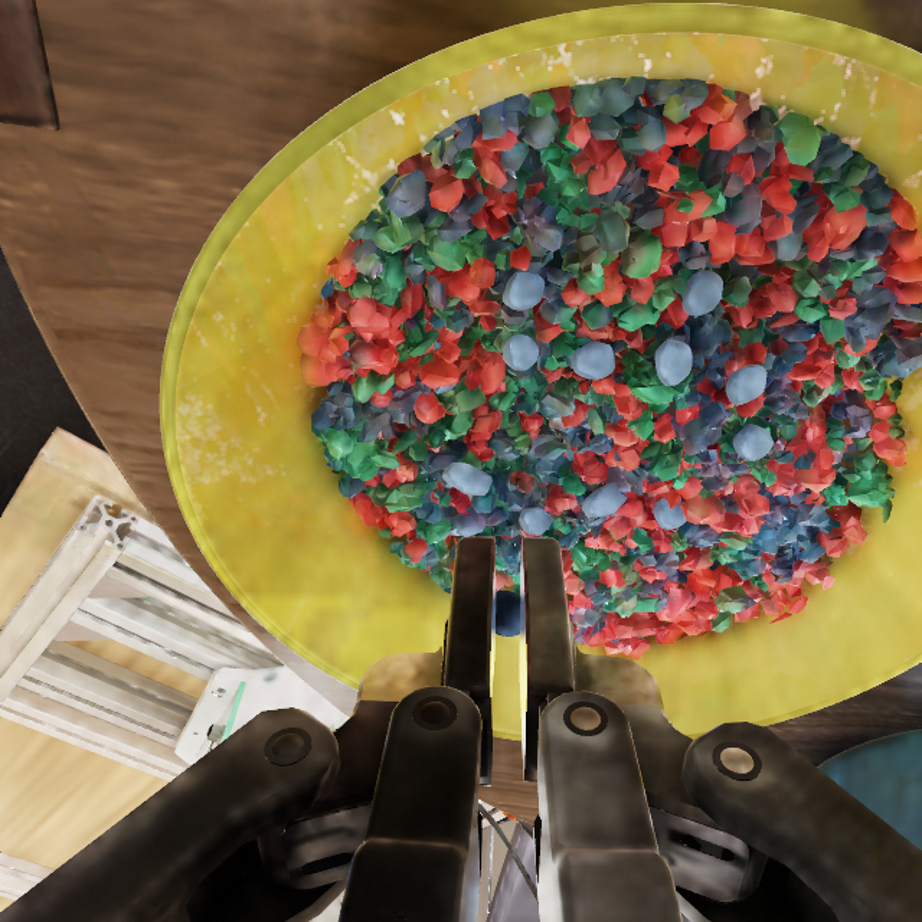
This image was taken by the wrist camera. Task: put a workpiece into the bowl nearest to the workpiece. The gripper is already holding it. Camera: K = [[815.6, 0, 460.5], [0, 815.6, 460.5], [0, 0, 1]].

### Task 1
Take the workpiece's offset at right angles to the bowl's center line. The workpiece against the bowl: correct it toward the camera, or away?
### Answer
toward the camera
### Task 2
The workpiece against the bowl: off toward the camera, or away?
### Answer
away
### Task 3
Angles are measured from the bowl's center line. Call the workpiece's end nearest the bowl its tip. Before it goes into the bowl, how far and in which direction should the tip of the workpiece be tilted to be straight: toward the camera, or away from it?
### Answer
12.3° toward the camera
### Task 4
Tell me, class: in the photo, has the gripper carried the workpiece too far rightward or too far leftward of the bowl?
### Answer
It has carried it too far leftward.
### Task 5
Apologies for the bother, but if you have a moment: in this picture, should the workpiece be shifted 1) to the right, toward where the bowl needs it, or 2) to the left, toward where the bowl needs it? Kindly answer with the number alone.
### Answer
1
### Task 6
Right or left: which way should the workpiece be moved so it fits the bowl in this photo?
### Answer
right
